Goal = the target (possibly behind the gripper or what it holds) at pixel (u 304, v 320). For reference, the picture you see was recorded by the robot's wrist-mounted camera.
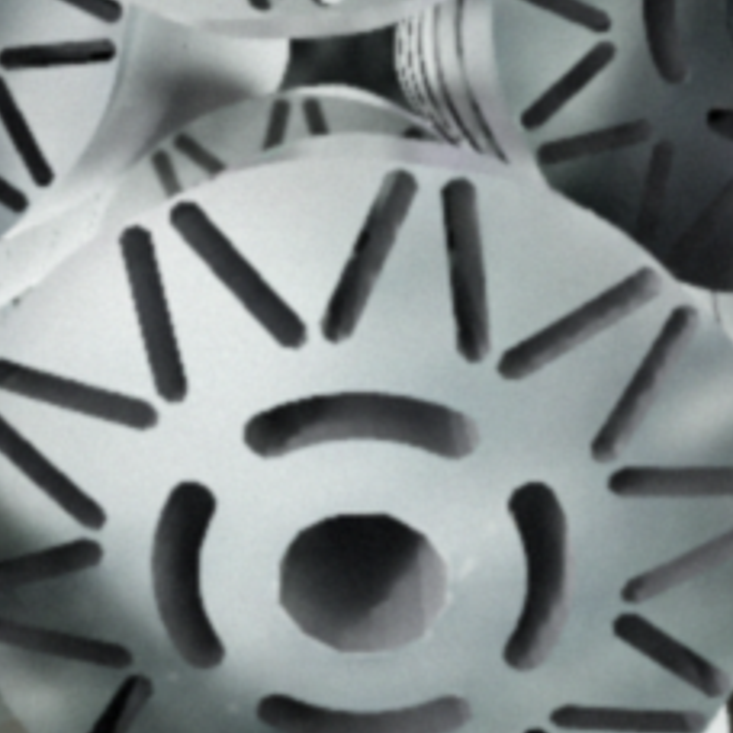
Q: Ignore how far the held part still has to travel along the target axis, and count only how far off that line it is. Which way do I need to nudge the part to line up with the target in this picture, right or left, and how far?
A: Left, 10.8 mm
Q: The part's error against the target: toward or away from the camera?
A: Away
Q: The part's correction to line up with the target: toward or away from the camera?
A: Toward
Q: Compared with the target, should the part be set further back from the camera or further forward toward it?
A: Further forward
